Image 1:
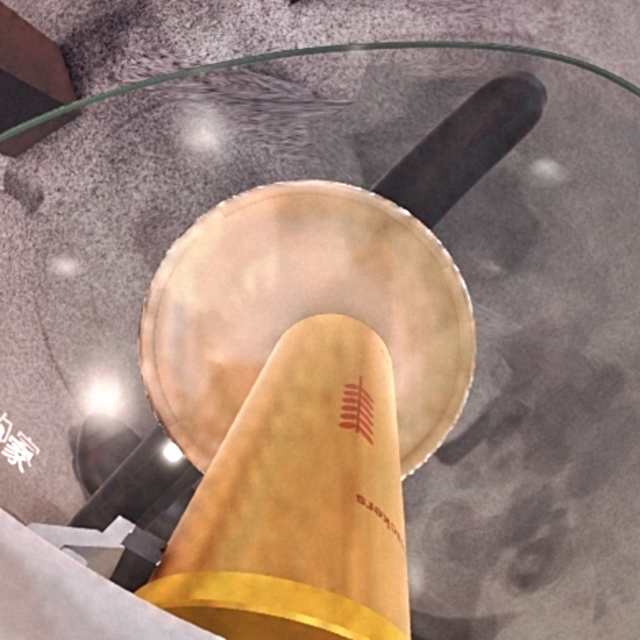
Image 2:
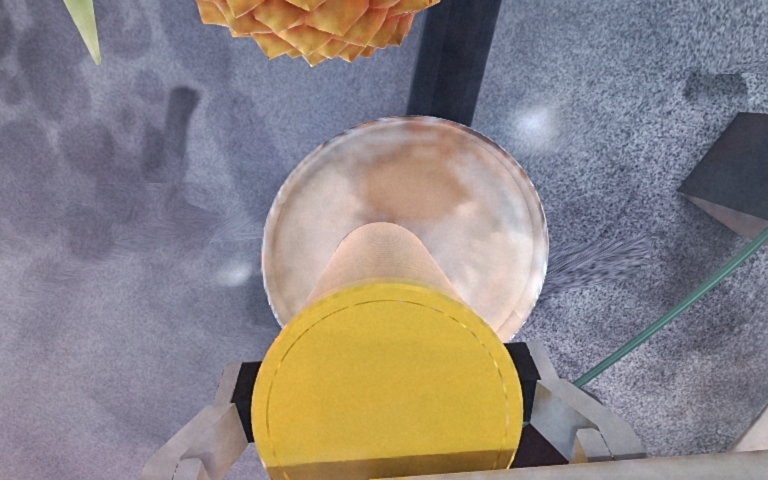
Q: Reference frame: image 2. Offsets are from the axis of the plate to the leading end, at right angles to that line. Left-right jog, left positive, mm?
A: -17.0 mm
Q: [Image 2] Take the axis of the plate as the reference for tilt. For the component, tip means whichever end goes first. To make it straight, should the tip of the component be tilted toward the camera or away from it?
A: The tip should be tilted 11° toward the camera.
